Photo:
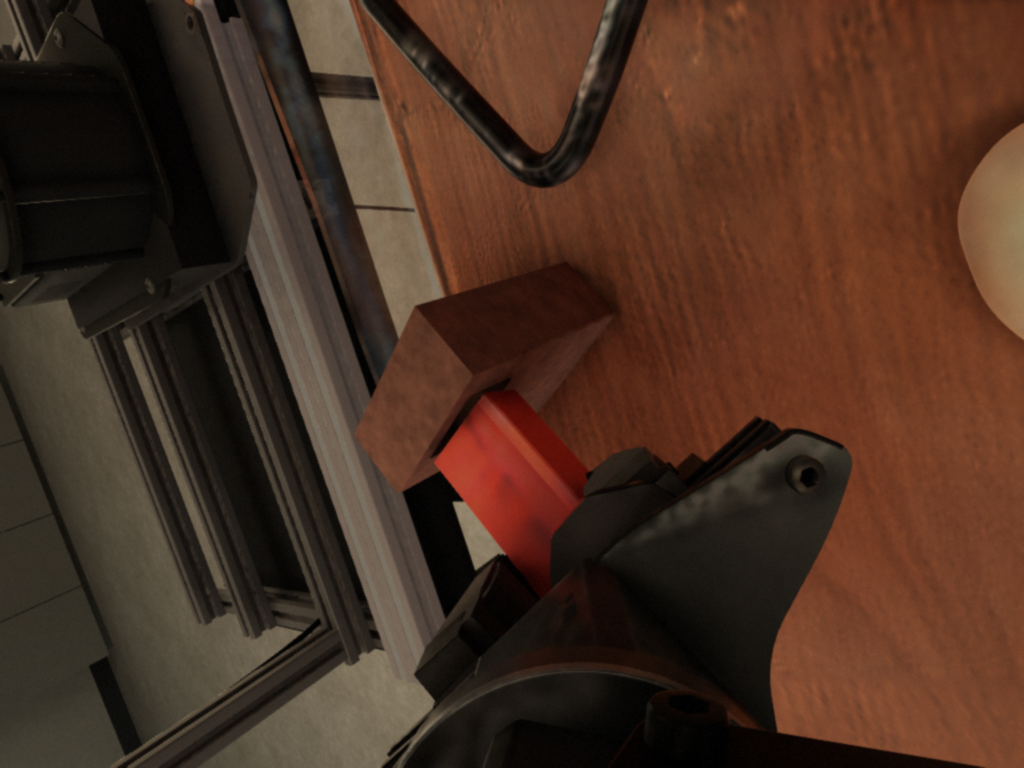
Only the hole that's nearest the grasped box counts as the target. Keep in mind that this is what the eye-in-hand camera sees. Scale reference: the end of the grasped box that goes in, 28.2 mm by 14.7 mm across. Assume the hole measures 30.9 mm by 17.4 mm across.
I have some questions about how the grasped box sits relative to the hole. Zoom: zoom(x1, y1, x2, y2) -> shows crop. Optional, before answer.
zoom(360, 340, 580, 560)
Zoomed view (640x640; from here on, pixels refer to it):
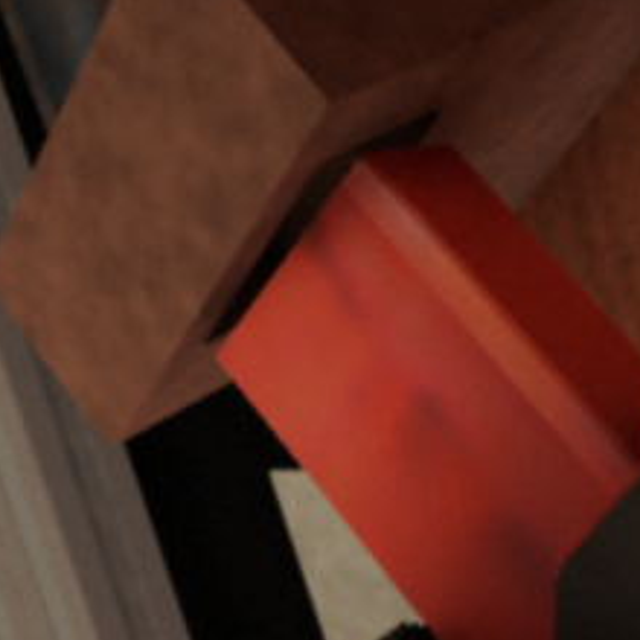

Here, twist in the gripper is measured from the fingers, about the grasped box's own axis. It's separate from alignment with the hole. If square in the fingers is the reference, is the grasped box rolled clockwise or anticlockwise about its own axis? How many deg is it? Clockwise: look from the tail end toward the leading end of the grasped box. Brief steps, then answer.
Across its leading end, its midline runs from (255, 340) to (408, 143)
Square in the fingers, that would run from (227, 341) to (433, 147)
So it's rolled about 20° anticlockwise
Answer: anticlockwise, 20°

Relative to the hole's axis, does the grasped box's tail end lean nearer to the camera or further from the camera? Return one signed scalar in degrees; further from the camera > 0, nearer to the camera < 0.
-8

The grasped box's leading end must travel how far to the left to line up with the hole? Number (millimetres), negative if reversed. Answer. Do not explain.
-0.4

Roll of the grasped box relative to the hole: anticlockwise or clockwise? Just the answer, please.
clockwise

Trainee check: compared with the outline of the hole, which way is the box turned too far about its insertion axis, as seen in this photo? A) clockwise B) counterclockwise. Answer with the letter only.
A

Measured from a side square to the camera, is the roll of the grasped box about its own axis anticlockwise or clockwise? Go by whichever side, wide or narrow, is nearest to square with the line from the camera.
anticlockwise

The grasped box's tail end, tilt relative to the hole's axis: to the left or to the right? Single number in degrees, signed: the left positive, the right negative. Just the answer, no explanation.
+1

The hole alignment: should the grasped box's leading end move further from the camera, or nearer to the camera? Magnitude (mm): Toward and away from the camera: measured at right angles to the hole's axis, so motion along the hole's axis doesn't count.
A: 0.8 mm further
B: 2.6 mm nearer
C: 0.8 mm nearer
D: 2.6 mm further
D

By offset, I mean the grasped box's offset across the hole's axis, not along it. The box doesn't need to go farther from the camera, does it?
Yes, it does.
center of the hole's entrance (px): (320, 228)
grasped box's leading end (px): (329, 245)
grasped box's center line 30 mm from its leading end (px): (520, 487)
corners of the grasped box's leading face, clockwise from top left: (359, 147), (452, 139), (302, 331), (205, 350)
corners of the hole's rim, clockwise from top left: (319, 162), (445, 104), (321, 283), (201, 346)
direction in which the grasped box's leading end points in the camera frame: [-0.60, -0.70, 0.39]
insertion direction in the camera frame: [-0.63, -0.73, 0.27]
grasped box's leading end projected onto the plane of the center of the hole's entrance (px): (312, 225)
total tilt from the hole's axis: 8°
